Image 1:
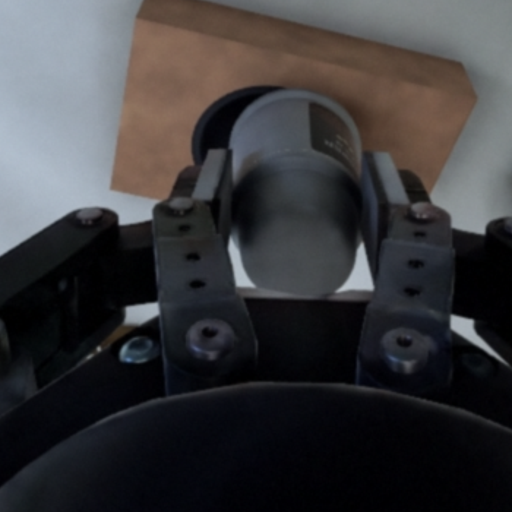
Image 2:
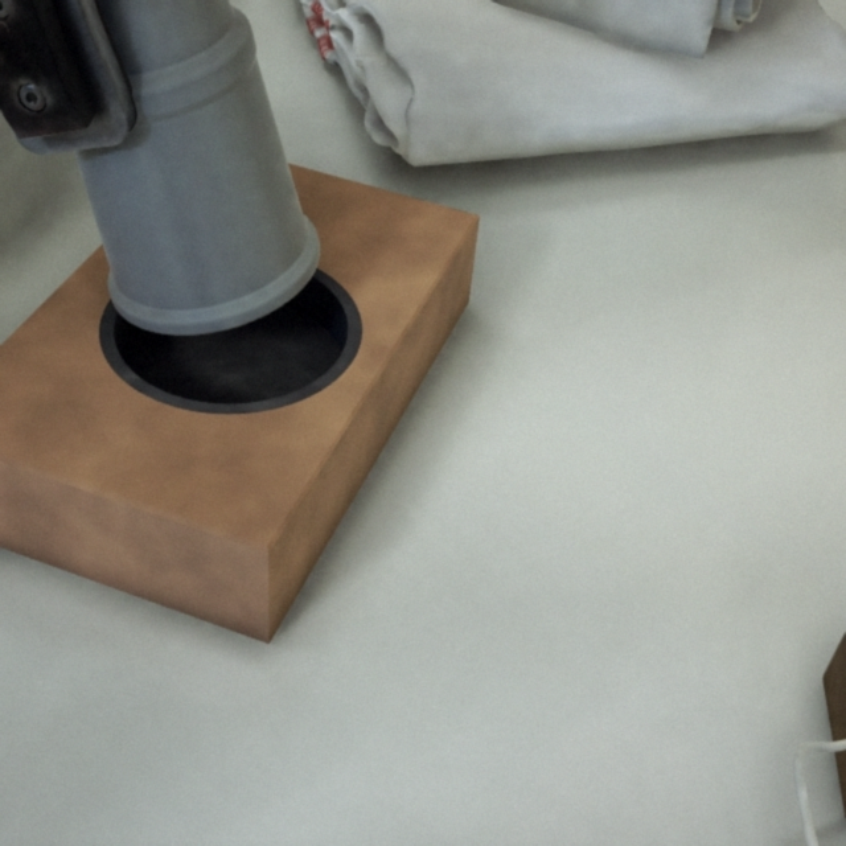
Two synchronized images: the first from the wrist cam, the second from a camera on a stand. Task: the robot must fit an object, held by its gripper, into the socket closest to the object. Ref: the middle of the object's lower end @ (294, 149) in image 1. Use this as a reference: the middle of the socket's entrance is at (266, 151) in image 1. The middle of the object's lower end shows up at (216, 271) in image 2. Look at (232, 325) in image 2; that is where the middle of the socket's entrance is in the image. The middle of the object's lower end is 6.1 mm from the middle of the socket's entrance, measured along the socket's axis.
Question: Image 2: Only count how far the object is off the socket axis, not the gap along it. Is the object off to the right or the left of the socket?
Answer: It's off to the left.
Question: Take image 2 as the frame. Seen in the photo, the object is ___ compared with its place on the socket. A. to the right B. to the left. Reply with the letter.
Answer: B
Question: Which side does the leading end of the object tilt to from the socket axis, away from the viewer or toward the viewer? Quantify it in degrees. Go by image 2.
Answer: toward, 3°
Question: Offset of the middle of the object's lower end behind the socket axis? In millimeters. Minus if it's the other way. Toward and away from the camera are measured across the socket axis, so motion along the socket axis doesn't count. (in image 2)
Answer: +11
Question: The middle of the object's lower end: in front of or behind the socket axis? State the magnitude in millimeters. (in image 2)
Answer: behind, 11 mm
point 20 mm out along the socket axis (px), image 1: (265, 186)
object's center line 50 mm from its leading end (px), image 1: (296, 217)
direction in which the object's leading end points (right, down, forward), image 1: [0.04, -0.37, 0.93]
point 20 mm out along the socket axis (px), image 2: (230, 247)
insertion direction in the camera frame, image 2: [-0.08, 0.73, 0.68]
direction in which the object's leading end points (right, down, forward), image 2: [0.15, 0.74, 0.66]
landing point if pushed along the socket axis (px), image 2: (217, 294)
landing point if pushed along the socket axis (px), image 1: (294, 139)
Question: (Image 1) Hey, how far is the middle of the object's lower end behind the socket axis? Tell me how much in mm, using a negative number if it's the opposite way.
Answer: -5
